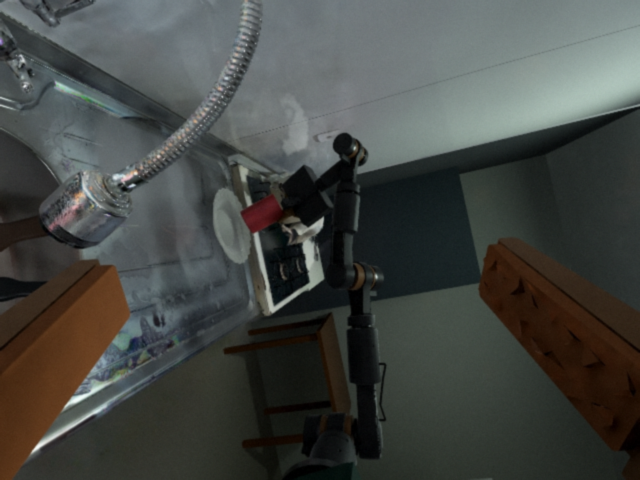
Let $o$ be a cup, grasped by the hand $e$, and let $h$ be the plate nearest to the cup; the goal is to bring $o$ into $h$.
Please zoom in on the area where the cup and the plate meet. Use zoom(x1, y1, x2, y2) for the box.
zoom(190, 170, 310, 290)
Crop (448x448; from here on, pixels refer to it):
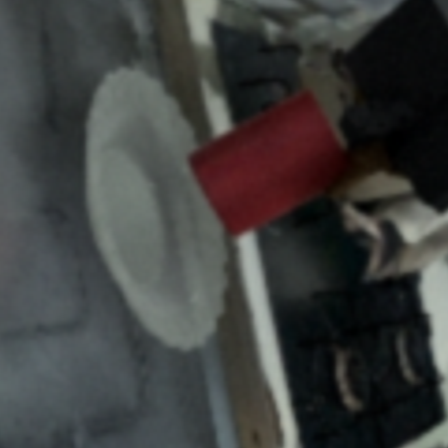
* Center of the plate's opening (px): [163, 208]
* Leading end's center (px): [210, 196]
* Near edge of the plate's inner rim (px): [103, 222]
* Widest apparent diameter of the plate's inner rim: 269 px
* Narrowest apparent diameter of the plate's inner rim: 111 px
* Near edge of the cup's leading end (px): [203, 194]
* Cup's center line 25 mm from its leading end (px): [239, 180]
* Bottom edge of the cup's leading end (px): [234, 238]
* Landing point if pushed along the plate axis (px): [169, 206]

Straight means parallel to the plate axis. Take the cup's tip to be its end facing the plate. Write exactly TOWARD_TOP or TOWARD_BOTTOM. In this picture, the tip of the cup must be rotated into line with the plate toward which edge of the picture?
TOWARD_TOP

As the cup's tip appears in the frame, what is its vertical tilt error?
Tip tilted down

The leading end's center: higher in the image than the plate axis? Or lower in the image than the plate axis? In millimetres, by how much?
Hard to tell from this view: somewhere between 3.0 mm higher and 9.0 mm lower. A closer look or another angle would help.

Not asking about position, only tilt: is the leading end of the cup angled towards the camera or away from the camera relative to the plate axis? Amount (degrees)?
15° towards

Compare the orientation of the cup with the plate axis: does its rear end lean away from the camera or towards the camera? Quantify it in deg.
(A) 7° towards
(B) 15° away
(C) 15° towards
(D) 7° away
B

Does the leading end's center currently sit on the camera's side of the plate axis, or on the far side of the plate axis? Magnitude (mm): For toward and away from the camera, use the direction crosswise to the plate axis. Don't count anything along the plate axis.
Hard to tell from this view: probably between 8.0 mm to the camera's side and 20.0 mm to the far side. I'd look again from closer, or from another side.
